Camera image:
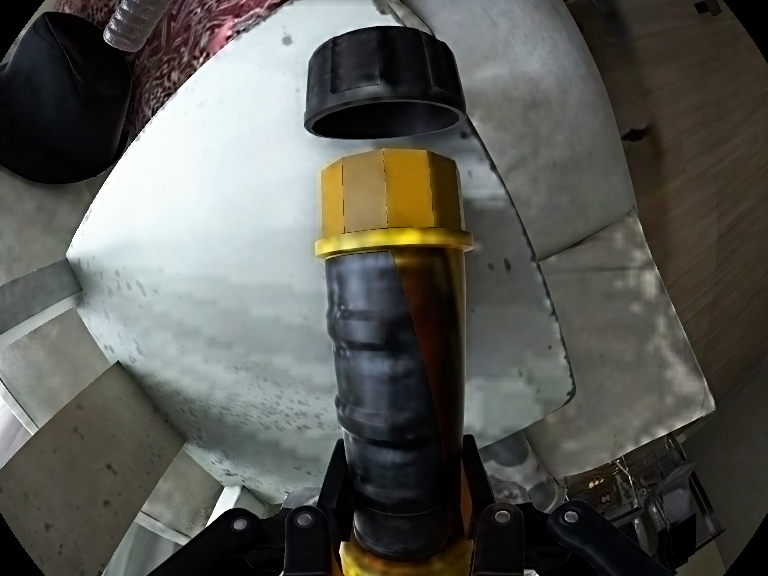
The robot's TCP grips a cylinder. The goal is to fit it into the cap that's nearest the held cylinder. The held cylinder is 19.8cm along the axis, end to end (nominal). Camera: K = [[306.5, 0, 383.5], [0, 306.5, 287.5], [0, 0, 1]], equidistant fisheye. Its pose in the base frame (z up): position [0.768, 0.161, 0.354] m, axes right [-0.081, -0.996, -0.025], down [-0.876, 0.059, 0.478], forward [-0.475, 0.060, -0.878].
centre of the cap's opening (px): [385, 123]
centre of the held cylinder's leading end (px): [390, 176]
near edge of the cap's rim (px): [383, 101]
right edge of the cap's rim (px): [458, 121]
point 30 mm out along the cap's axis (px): [392, 213]
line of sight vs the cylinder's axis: 71°
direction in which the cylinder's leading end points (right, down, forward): [-0.06, -1.00, -0.03]
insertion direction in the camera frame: [-0.07, -0.96, -0.28]
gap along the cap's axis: 18 mm
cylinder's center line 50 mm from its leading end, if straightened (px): [399, 317]
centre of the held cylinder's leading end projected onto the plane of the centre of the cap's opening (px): [386, 125]
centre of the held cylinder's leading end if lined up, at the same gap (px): [389, 175]

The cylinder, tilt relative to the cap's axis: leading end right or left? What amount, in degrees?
right, 1°

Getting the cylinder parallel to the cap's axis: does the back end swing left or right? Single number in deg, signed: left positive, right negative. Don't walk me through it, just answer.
-1

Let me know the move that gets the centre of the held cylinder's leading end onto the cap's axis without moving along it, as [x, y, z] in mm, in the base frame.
[0.5, 0.1, 2.4]

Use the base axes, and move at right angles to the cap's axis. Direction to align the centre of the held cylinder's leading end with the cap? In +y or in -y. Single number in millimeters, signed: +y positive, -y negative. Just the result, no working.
0

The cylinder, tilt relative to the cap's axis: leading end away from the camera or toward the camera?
away

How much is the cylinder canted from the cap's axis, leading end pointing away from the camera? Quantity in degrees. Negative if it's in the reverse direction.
15

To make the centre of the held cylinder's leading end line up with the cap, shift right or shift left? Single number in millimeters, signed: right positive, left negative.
0

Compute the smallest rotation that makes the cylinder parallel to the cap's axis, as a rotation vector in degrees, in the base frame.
[0, -15, 0]

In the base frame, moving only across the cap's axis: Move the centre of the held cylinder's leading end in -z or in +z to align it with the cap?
+z

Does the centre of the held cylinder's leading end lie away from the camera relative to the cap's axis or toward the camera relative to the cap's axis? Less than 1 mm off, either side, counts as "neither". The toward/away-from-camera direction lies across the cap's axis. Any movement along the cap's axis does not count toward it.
away

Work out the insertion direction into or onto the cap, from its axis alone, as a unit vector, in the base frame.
[0.98, 0.00, -0.21]
